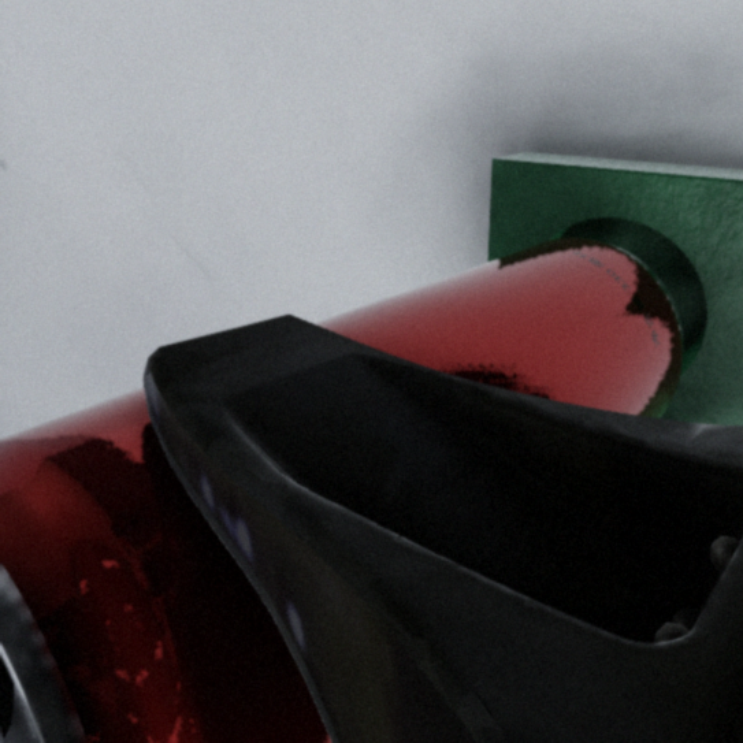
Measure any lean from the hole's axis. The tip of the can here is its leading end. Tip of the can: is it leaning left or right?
Right.
